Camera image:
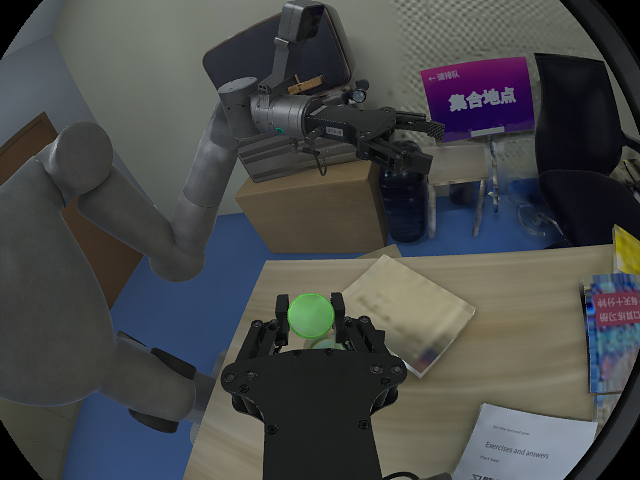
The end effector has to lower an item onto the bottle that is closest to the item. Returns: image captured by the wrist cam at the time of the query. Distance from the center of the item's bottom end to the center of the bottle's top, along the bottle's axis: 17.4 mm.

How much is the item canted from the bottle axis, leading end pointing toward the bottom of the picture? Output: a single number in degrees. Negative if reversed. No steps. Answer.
-21
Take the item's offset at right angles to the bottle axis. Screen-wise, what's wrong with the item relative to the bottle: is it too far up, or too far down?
It's too far up on the screen.
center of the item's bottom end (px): (310, 318)
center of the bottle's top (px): (318, 346)
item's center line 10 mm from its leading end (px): (310, 316)
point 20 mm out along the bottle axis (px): (308, 335)
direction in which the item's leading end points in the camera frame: [-0.03, 0.41, 0.91]
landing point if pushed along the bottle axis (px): (318, 328)
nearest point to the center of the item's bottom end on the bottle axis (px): (309, 337)
